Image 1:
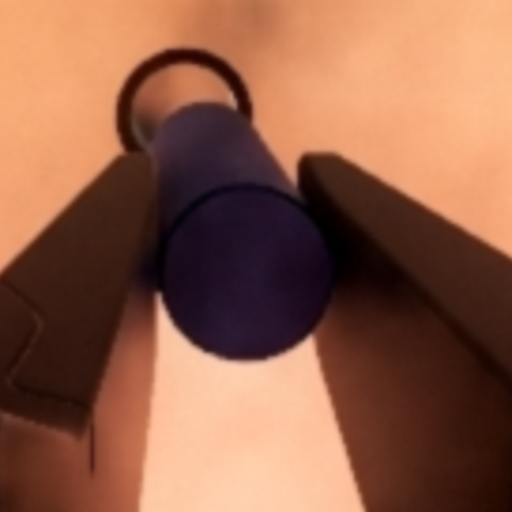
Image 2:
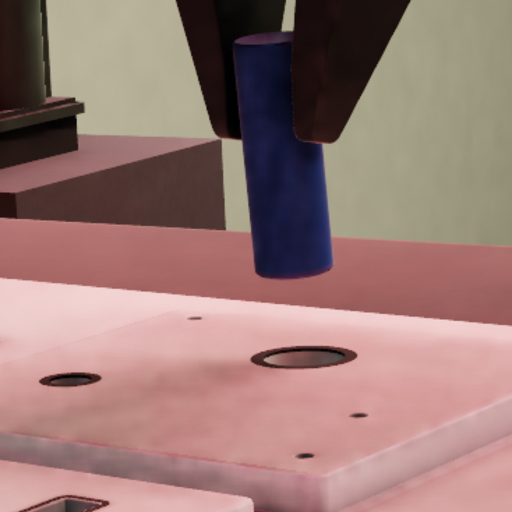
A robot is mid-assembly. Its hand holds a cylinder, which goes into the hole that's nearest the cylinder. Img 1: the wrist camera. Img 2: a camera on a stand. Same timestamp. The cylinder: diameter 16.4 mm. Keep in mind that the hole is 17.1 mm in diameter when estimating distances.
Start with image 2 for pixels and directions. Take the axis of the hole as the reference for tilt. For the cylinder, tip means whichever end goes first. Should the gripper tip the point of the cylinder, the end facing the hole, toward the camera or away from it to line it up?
Toward the camera
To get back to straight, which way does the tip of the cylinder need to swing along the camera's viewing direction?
Toward the camera
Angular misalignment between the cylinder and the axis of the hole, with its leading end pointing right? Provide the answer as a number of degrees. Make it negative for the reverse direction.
2.9
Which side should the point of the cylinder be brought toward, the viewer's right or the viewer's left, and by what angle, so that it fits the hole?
The viewer's left, 2.9°
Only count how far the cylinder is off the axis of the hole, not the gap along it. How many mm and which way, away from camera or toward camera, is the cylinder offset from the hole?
2.6 mm away from the camera.
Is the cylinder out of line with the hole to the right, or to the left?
left
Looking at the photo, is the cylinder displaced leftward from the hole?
Yes
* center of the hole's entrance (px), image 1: x=184, y=116
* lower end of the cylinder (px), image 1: x=206, y=158
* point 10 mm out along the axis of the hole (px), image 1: x=187, y=133
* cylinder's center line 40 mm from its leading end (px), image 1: x=236, y=244
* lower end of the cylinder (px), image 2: x=294, y=270
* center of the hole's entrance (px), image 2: x=303, y=357
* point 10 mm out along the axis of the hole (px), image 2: x=301, y=309
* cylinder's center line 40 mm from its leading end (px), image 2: x=276, y=80
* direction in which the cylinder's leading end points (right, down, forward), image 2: [0.11, 0.98, 0.18]
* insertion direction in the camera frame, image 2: [0.05, 0.99, 0.13]
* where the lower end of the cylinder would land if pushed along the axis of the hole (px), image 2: x=298, y=354
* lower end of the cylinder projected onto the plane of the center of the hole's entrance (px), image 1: x=199, y=126
